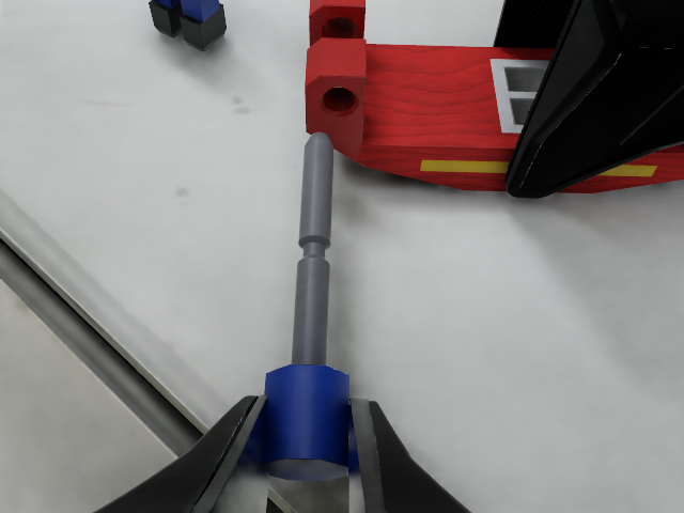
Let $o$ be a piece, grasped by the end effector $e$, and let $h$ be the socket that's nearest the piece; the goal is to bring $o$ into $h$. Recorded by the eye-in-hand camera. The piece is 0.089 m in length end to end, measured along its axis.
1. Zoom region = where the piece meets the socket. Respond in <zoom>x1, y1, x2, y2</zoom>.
<zoom>130, 0, 450, 320</zoom>
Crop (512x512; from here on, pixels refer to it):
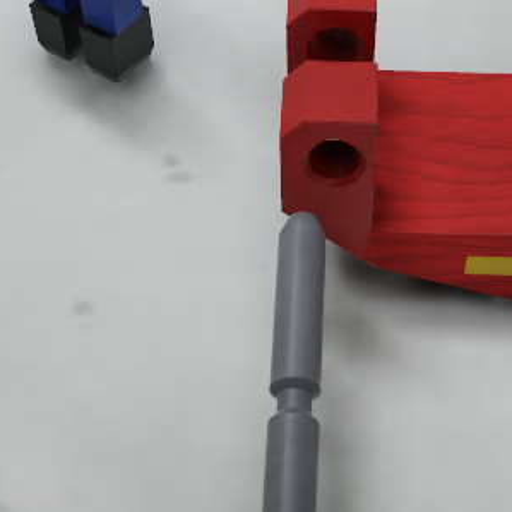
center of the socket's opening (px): (336, 50)
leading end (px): (303, 220)
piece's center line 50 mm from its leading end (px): (290, 482)
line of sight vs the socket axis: 39°
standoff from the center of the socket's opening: 34.7 mm
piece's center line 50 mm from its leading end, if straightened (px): (293, 477)

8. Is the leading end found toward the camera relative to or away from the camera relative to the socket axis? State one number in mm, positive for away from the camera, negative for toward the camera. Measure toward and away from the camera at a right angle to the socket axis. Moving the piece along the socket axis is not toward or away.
+7.3

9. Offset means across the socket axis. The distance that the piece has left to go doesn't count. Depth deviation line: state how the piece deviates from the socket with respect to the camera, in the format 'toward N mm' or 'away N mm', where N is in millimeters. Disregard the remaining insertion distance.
away 7.3 mm

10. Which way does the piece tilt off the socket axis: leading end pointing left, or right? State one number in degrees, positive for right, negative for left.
+1

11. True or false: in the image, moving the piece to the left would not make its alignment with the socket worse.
False

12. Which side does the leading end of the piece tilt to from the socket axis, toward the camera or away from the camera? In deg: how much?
toward, 2°

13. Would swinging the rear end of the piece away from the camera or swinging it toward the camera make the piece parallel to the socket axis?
toward
